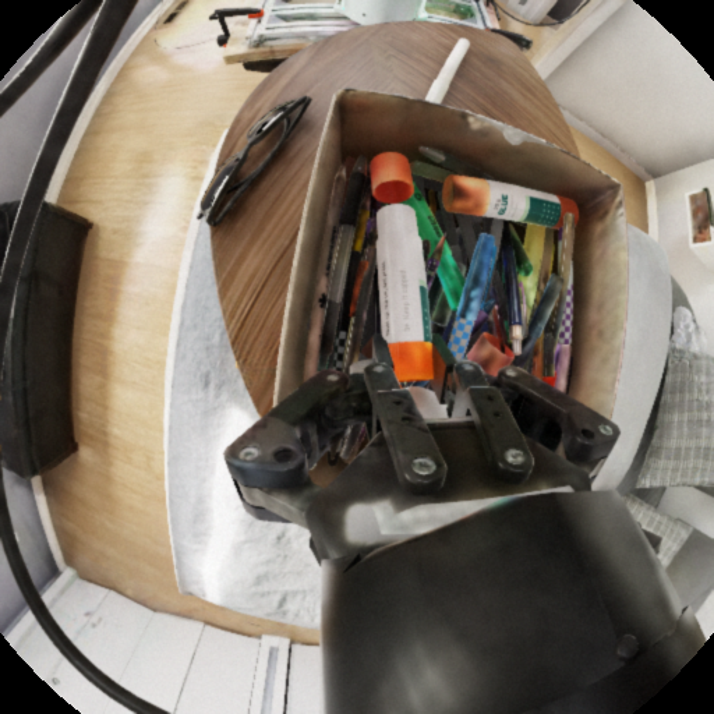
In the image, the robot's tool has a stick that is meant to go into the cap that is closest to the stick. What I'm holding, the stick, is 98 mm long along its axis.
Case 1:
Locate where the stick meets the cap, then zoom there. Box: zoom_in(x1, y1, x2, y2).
zoom_in(250, 110, 470, 330)
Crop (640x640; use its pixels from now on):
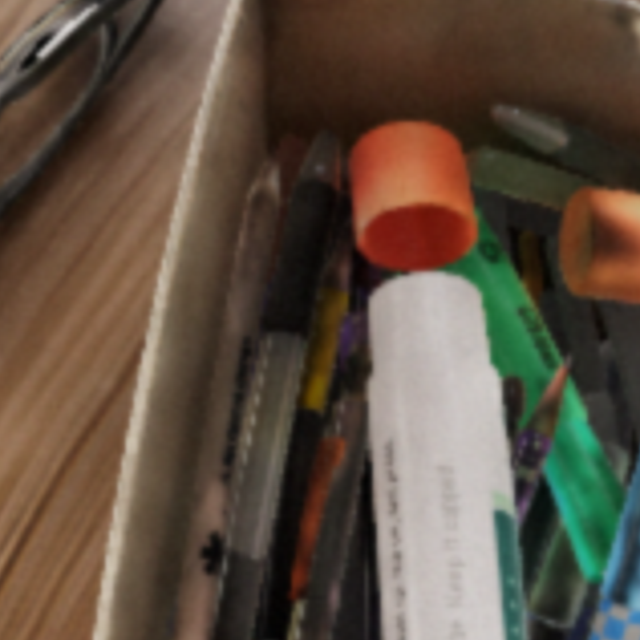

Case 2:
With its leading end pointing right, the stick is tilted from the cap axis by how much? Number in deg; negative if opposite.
+1

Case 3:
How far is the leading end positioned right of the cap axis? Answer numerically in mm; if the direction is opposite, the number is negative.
-0.2
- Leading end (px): (424, 303)
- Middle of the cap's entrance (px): (417, 238)
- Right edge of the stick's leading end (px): (481, 299)
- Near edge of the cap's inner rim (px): (412, 203)
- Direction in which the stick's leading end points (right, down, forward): [-0.04, -0.99, 0.12]
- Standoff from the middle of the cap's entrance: 17.9 mm
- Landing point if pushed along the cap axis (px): (416, 237)
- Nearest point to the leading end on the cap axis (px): (425, 304)
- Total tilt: 1°
